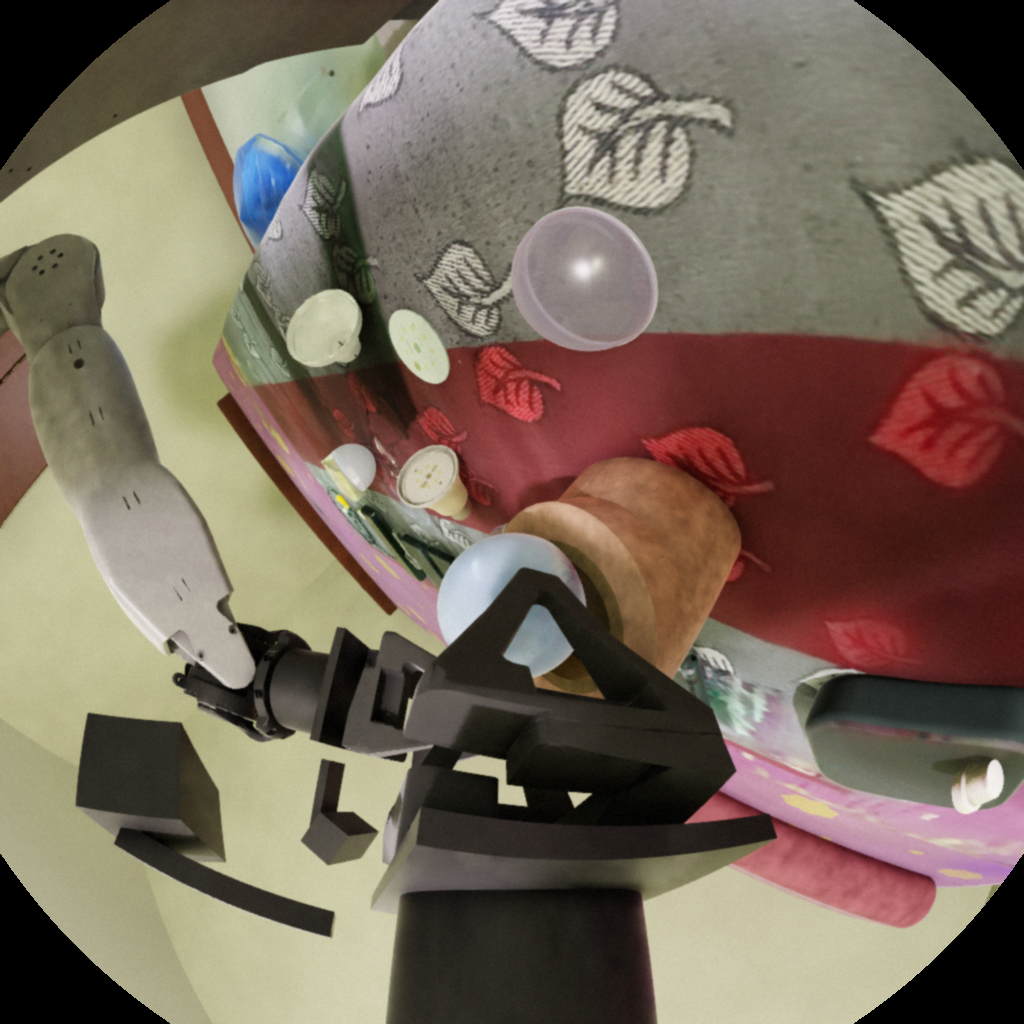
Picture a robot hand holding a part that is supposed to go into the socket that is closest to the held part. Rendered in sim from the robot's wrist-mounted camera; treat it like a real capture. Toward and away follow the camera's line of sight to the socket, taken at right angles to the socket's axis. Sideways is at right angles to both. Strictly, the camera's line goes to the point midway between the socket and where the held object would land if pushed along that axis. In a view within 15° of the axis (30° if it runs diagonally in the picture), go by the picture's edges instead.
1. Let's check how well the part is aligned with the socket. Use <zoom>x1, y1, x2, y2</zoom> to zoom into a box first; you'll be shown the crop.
<zoom>350, 440, 650, 740</zoom>
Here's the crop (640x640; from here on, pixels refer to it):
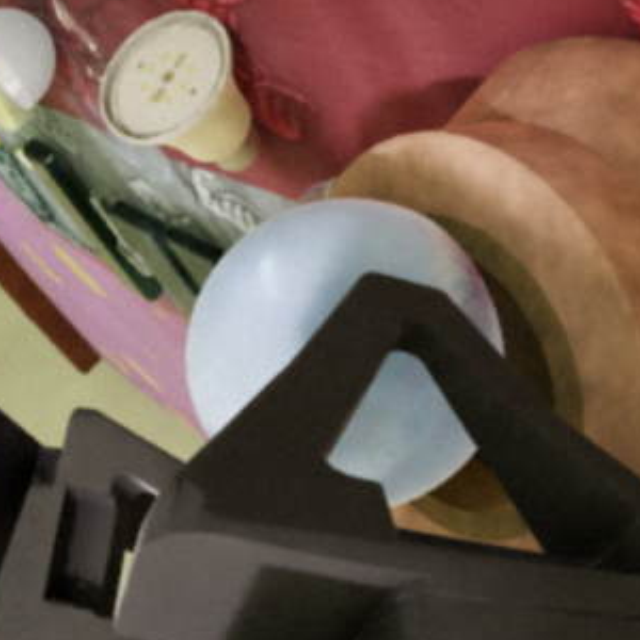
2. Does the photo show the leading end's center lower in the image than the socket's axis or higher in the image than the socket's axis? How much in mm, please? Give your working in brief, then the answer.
Leading end at (391, 341), socket at (444, 383)
Gap along the axis ≈ 16.2 mm
Pushed straight in, it lands at (450, 322)
Its miss has a component of 55.7 px up in the image
Scale that way ≈ 4.66 px/mm
Offset = 55.7 / 4.66 = 12.0 mm
Final answer: Higher, 12.0 mm
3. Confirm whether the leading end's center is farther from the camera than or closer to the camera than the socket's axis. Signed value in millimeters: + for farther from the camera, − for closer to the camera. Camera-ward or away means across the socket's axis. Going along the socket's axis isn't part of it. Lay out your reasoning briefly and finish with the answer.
Leading end at (391, 341), socket at (444, 383)
Gap along the axis ≈ 16.2 mm
Pushed straight in, it lands at (450, 322)
Its miss has a component of 26.2 px closer to the camera
Scale that way ≈ 3.03 px/mm
Offset = 26.2 / 3.03 = 8.6 mm
Final answer: -8.6
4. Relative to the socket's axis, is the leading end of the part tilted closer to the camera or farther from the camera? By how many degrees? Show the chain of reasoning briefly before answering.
Leading end at (391, 341)
30 mm back along its center line: (272, 378)
If it were straight, that would be at (264, 381)
The difference has a component of 8.3 px closer to the camera
At about 2.7 px/mm, that's 8.3 / 2.7 = 3.1 mm
Its tail end leans asin(3.1 / 30) = 6° that way, so its leading end points farther from the camera
Final answer: Farther, 6°
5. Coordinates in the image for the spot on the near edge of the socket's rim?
(543, 351)
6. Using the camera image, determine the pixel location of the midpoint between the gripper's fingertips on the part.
(356, 401)
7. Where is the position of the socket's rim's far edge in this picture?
(366, 407)
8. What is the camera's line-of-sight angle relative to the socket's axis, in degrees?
51°
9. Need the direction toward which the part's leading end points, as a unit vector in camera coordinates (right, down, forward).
[0.73, -0.08, 0.68]
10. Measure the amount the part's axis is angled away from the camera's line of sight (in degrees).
47°
